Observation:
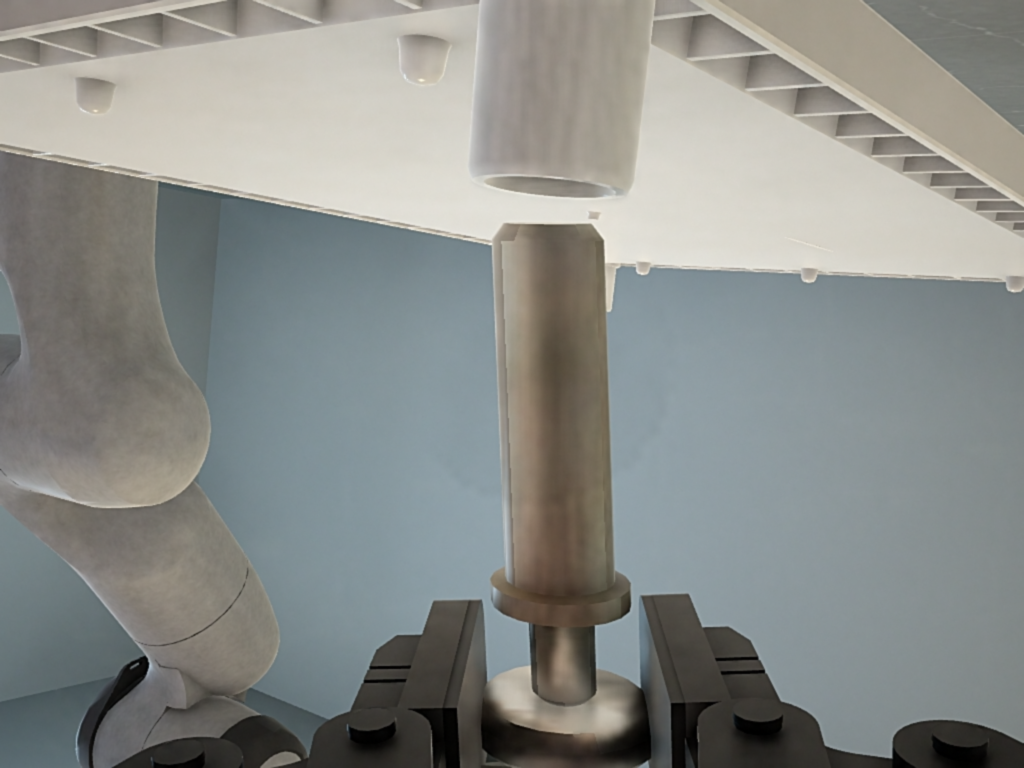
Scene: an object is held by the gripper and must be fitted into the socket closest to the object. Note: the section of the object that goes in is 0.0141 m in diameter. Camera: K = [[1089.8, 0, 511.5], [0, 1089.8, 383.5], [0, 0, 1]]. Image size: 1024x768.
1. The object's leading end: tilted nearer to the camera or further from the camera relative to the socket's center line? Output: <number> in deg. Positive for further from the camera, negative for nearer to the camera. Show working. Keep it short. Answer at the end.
If it were straight, the object would be seen about 84° from end-on
It's seen about 96° from end-on
Its rear end leans 96 - 84 = 12° further from the camera, so its leading end points nearer to the camera
Answer: -12

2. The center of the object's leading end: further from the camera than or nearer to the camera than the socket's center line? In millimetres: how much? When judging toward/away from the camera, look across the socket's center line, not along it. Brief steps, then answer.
Leading end at (547, 220), socket at (549, 187)
Gap along the axis ≈ 3.7 mm
Pushed straight in, it lands at (549, 189)
Its miss has a component of 1.9 px further from the camera
Scale that way ≈ 1.11 px/mm
Offset = 1.9 / 1.11 = 1.7 mm
Answer: 1.7 mm further

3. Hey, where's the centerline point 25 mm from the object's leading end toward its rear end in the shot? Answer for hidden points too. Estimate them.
(547, 417)

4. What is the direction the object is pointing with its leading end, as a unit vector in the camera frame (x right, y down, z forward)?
[-0.01, -0.97, -0.24]

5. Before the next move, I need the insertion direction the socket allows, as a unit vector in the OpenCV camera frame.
[0.09, -0.99, -0.05]

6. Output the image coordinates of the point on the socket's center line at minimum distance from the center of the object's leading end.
(546, 218)
